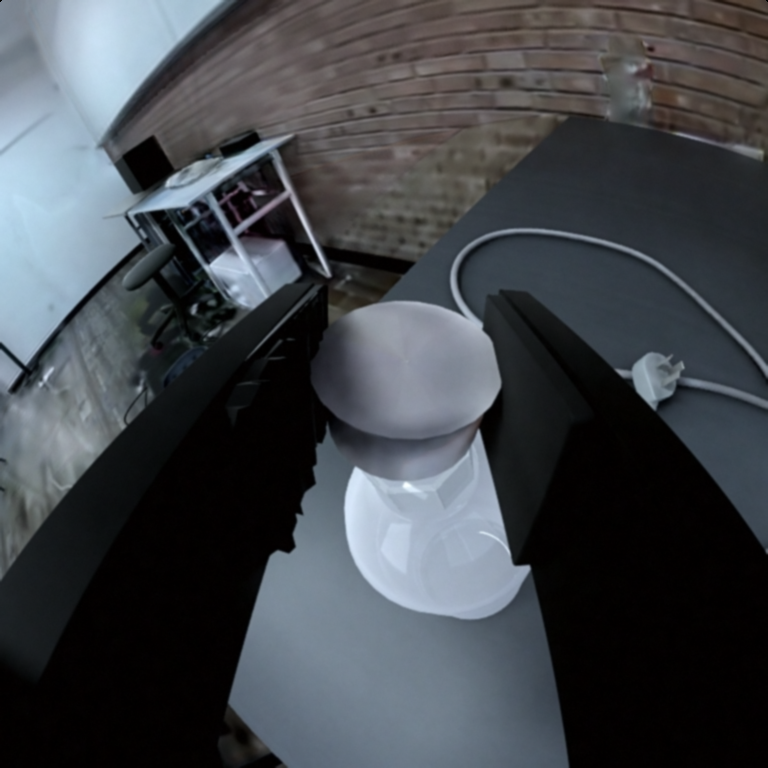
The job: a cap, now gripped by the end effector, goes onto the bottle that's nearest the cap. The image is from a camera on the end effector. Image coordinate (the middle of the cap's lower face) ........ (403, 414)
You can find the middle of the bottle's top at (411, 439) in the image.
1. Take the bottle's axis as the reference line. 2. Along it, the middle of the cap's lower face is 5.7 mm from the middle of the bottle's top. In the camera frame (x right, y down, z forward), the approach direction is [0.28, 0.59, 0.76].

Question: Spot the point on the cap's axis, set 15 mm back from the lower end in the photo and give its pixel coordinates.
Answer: (406, 363)
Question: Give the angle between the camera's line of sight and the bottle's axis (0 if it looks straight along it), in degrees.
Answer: 31.3°
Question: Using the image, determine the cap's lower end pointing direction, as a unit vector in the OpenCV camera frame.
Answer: [0.00, 0.67, 0.74]
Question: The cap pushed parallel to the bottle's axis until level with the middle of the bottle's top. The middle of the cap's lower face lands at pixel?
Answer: (409, 427)
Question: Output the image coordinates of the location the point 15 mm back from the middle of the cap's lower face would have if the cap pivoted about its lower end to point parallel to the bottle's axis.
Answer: (382, 370)
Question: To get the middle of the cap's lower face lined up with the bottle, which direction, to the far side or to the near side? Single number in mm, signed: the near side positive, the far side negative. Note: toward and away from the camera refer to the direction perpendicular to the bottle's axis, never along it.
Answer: 3.0
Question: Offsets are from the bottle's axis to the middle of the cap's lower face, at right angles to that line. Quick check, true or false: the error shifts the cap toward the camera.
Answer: False
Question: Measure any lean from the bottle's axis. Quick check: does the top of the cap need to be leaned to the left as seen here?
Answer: Yes.
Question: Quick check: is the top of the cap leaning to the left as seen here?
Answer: No.
